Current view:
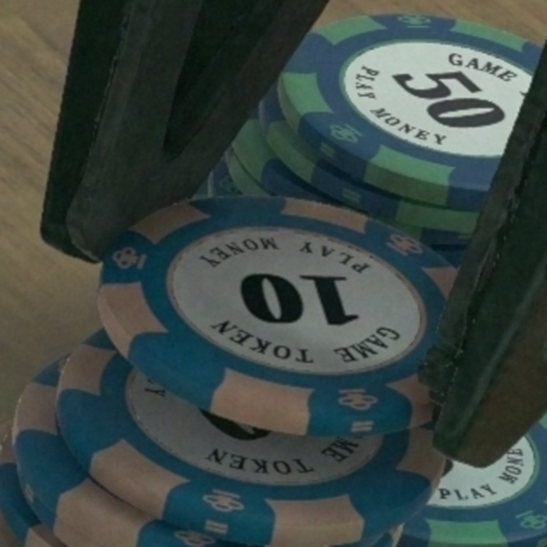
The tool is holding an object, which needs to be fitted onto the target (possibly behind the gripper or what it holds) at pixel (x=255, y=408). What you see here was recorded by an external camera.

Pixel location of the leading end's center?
[291, 326]
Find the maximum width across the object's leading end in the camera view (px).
395 px
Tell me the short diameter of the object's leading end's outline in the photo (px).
212 px
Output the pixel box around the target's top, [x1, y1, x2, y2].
[61, 301, 449, 522]
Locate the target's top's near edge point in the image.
[231, 515]
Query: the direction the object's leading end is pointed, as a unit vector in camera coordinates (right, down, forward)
[-0.18, 0.86, 0.48]
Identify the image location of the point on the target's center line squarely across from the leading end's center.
[270, 340]
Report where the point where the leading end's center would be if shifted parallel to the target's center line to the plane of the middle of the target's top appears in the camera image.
[276, 394]
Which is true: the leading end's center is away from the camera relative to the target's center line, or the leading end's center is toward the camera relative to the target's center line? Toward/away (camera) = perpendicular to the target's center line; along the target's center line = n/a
Away
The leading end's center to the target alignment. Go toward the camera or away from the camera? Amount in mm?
Toward, 3 mm
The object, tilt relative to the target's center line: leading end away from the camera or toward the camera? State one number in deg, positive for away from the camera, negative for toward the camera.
1
